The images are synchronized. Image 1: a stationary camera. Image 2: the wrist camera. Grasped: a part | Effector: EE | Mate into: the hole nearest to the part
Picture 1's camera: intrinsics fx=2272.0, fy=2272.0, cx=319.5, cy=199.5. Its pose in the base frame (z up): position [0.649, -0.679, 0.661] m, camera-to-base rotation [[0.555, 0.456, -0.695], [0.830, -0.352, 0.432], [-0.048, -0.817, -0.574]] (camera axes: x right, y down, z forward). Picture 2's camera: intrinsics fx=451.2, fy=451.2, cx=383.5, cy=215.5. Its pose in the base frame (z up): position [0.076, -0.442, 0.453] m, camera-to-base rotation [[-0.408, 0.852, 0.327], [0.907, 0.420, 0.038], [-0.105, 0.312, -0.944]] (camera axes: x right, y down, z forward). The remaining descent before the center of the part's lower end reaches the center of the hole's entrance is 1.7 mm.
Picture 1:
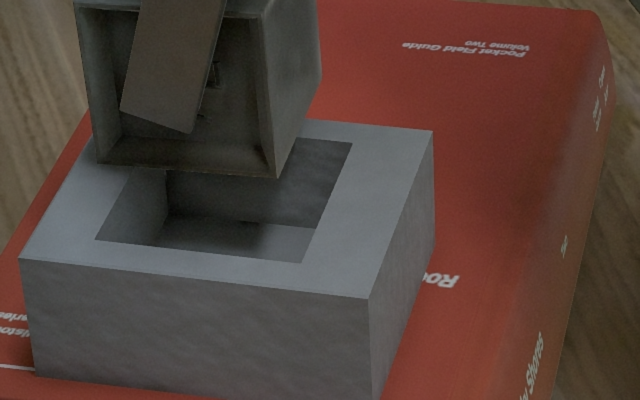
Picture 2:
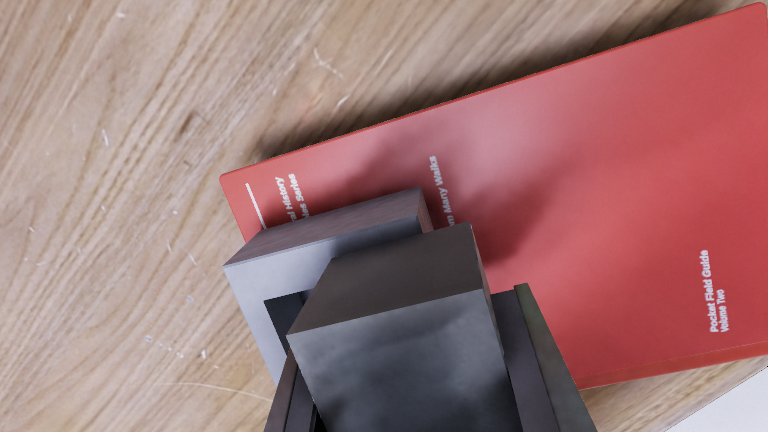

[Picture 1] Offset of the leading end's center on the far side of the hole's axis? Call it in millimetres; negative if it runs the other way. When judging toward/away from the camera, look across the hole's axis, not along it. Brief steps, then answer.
Picture 1: leading end at (212, 119), hole at (226, 190)
Picture 2: leading end at (419, 303), hole at (354, 346)
Let g be the gap along the axis, d the offset away from picture 1's camera, and s the offset to the right in picture 1
s ≈ -2.4 mm
In picture 1 it looks 21.0 mm out along the axis: 0.82 g + 0.57 d = 21.0
In picture 2 it looks -22.2 mm out along the axis: 0.58 g - 0.64 d + 0.5 s = -22.2
Solving: g = 1.7 mm, d = 34.4 mm
So: 34.4

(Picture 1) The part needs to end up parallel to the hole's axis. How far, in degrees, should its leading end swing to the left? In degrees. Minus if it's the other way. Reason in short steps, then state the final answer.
Leading end at (212, 119)
10 mm back along its center line: (209, 91)
If it were straight, that would be at (209, 90)
The difference has a component of 0.7 px to the left
At about 3.43 px/mm, that's 0.7 / 3.43 = 0.2 mm
Its tail end leans asin(0.2 / 10) = 1° that way, so its leading end points to the right
So: 1

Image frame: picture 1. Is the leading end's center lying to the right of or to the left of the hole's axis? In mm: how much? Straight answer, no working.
2.4 mm left
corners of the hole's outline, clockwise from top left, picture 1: (159, 123), (353, 142), (301, 263), (93, 239)
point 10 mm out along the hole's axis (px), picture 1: (224, 160)
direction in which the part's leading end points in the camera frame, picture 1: [0.07, 0.82, 0.58]
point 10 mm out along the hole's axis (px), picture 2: (350, 361)
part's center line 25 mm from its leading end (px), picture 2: (416, 339)
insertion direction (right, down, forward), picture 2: [0.11, -0.31, 0.94]
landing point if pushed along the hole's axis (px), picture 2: (419, 301)
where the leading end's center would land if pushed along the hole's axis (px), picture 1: (212, 124)
